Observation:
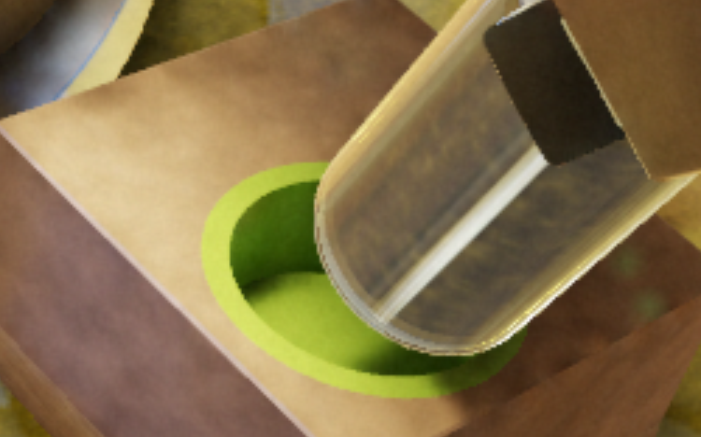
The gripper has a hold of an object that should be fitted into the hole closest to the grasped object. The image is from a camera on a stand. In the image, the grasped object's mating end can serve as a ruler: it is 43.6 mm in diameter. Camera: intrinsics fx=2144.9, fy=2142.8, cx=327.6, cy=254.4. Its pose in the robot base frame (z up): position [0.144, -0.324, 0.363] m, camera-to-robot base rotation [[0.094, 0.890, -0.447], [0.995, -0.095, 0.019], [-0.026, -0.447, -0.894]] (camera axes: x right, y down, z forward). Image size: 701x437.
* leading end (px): (423, 246)
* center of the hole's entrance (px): (367, 273)
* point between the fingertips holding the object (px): (630, 22)
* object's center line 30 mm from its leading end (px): (501, 167)
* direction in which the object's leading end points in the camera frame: [-0.39, 0.43, 0.82]
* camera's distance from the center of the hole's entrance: 37.7 cm
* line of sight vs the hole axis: 49°
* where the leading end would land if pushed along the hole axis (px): (411, 277)
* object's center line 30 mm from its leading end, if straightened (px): (471, 115)
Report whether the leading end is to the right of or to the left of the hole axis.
right
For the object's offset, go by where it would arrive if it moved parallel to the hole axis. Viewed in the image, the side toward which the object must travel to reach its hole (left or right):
Left
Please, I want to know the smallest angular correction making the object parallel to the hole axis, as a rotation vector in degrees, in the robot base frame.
[6, -19, 8]
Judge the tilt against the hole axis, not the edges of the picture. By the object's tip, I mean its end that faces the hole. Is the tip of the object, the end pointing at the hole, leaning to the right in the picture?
No
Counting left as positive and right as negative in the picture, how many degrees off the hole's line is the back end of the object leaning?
-14°
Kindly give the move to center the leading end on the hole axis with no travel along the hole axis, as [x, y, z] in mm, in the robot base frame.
[-0.3, -7.9, 2.4]
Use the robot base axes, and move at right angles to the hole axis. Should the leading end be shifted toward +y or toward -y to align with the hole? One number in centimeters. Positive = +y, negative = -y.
-0.8
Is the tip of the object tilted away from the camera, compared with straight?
Yes
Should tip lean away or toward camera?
toward
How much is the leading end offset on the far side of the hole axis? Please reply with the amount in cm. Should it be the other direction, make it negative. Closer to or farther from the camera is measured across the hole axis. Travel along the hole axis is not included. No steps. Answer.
0.3
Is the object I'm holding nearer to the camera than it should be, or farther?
It's farther than it should be.
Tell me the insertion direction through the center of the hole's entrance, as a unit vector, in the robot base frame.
[0.33, -0.29, -0.90]
